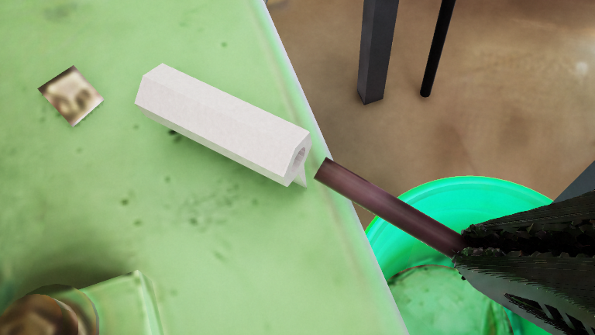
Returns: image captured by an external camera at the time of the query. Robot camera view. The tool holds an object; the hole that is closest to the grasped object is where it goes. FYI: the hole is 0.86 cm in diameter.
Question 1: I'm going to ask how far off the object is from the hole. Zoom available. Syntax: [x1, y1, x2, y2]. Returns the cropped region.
[270, 80, 440, 250]
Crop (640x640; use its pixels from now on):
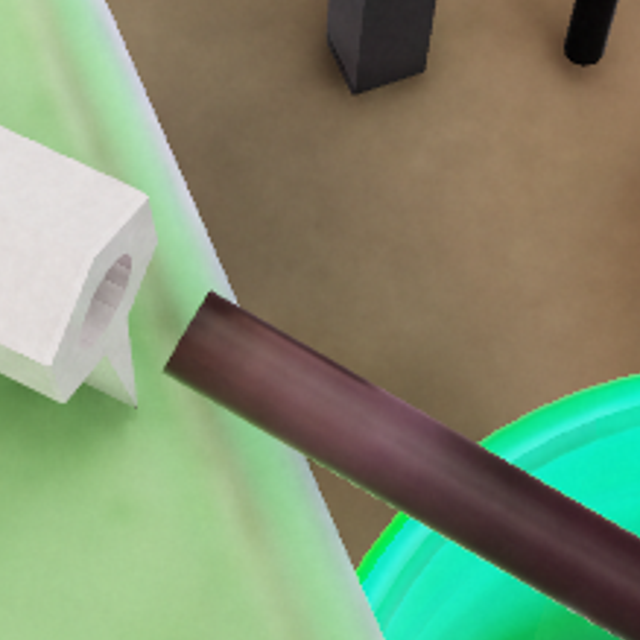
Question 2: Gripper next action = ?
Tilt the object's tail end 4 degrees up in the image and 11 degrees closer to the camera, pivoting on its leading end. Shift the object 0.6 mm down in the image and 2.2 mm farther from the camera. Then slide it straight in.
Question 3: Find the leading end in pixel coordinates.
[185, 331]
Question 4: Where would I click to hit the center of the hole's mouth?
[106, 301]
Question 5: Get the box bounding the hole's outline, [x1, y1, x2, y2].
[80, 253, 131, 348]
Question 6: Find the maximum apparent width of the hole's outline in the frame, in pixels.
104
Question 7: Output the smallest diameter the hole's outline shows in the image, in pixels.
28
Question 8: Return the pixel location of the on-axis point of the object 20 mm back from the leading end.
[407, 459]
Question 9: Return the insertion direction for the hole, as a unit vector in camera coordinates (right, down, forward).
[-0.87, -0.42, 0.26]
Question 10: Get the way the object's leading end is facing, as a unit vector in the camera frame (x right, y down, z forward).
[-0.86, -0.50, 0.07]
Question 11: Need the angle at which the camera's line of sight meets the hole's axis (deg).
75
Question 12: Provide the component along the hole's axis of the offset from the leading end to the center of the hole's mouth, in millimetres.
7.5
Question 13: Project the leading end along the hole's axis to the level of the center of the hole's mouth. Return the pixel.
[103, 291]
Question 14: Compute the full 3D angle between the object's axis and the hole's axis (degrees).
12
